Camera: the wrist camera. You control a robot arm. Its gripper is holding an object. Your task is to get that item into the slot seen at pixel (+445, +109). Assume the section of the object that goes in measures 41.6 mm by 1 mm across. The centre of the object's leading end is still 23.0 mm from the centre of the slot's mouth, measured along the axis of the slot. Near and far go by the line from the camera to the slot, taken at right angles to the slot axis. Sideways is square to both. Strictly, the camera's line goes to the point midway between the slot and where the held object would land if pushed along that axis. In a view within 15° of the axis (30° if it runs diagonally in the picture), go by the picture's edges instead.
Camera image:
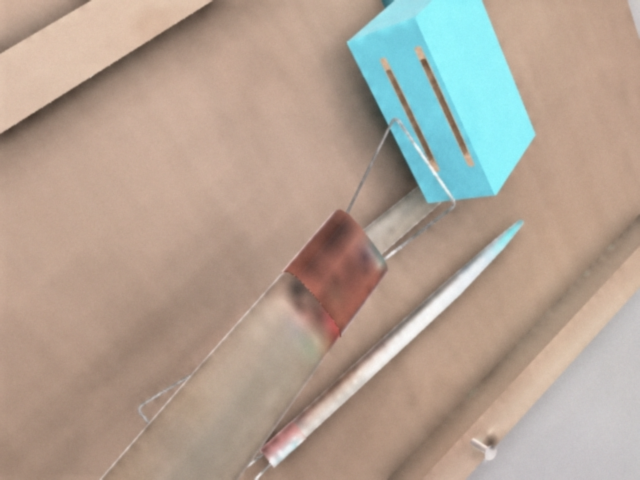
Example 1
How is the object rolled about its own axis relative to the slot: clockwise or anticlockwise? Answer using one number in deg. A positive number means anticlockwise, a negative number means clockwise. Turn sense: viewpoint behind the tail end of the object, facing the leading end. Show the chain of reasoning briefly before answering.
Across its leading end, its midline runs from (396, 116) to (456, 202)
Matched to the slot, that would run from (404, 113) to (448, 204)
So it's rolled about 10° anticlockwise
Answer: 10

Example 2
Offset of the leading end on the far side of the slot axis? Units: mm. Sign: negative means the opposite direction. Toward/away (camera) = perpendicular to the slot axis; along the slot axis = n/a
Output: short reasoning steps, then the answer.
Leading end at (427, 160), slot at (445, 109)
Gap along the axis ≈ 23.0 mm
Pushed straight in, it lands at (453, 127)
Its miss has a component of 10.1 px further from the camera
Scale that way ≈ 2.05 px/mm
Offset = 10.1 / 2.05 = 4.9 mm
Answer: 4.9

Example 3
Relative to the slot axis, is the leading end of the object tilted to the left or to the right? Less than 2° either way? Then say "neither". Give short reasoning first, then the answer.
Leading end at (427, 160)
50 mm back along its center line: (359, 244)
If it were straight, that would be at (359, 244)
The difference has a component of 0.0 px to the right
At about 3.06 px/mm, that's 0.0 / 3.06 = 0.0 mm
Its tail end leans asin(0.0 / 50) = 0° that way
Answer: neither
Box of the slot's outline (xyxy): [422, 58, 467, 155]
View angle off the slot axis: 40°
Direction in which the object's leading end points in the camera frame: [0.54, -0.62, 0.57]
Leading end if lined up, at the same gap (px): (419, 140)
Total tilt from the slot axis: 0°
